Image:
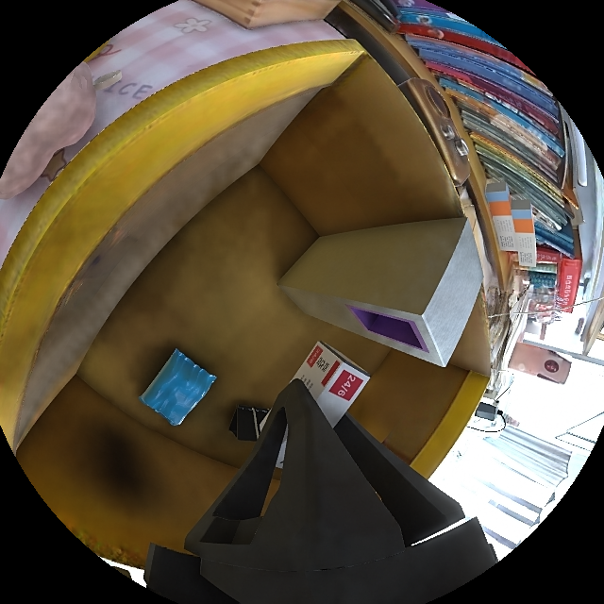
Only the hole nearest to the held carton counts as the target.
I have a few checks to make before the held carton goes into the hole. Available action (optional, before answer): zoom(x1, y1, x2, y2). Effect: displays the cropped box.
zoom(250, 220, 520, 490)
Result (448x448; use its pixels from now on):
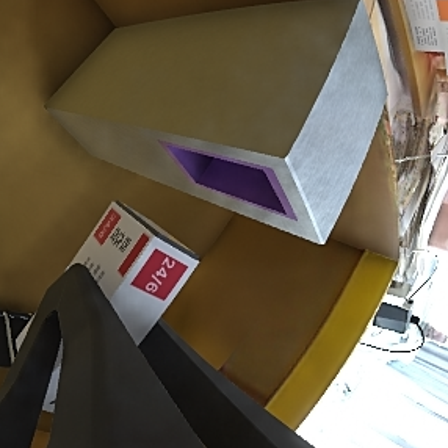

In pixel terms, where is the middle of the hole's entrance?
[224, 177]

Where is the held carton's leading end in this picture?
[154, 225]

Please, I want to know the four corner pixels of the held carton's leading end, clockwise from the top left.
[114, 197], [152, 221], [202, 258], [157, 231]

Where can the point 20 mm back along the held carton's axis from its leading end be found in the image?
[110, 288]

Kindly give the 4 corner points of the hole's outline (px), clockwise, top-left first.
[165, 144], [263, 170], [287, 214], [196, 183]

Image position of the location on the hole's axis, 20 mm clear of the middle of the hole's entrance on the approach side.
[174, 247]

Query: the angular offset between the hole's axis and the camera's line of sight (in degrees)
70

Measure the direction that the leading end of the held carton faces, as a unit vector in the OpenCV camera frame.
[0.55, -0.83, 0.05]

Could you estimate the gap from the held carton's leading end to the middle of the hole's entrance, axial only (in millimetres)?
17.4

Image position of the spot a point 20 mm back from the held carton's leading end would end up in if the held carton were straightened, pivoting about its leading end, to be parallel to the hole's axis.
[104, 287]

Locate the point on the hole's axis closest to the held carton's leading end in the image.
[181, 237]

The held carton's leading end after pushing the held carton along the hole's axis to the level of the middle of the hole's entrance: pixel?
[193, 173]

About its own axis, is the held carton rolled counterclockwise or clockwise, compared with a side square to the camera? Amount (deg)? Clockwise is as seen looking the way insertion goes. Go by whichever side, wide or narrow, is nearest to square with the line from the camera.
31° clockwise

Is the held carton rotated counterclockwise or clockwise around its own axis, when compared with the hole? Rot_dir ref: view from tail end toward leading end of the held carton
Counterclockwise

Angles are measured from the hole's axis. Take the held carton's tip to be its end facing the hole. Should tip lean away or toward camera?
away

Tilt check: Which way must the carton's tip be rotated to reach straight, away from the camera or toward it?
The tip must be rotated 11° away from the camera.

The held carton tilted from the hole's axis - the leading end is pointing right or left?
Left

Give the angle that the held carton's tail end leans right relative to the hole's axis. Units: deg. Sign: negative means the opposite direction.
4

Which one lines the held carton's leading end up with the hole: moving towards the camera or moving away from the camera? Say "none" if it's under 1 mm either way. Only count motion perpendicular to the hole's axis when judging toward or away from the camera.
Towards
